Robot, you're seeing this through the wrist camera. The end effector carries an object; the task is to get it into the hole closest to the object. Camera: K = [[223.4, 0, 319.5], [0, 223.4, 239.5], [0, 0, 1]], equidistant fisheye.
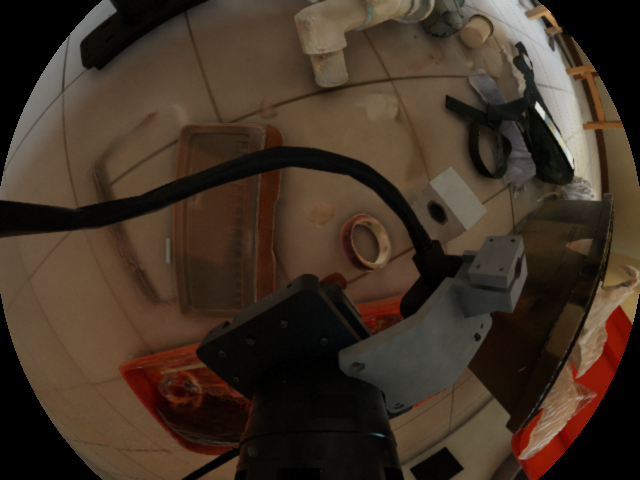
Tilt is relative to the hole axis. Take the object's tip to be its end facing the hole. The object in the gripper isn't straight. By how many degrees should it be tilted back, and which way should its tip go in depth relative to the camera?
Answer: 9°, tip away from the camera
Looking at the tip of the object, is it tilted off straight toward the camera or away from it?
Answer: Toward
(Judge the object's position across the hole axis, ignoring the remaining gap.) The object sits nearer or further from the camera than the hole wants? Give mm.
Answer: Further, 6.3 mm.
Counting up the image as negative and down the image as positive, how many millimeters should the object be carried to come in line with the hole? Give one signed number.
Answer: +3.0 mm
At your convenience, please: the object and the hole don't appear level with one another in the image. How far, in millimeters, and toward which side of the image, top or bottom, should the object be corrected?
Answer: Toward the bottom, 3.0 mm
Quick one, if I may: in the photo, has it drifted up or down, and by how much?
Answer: Up, 3.0 mm
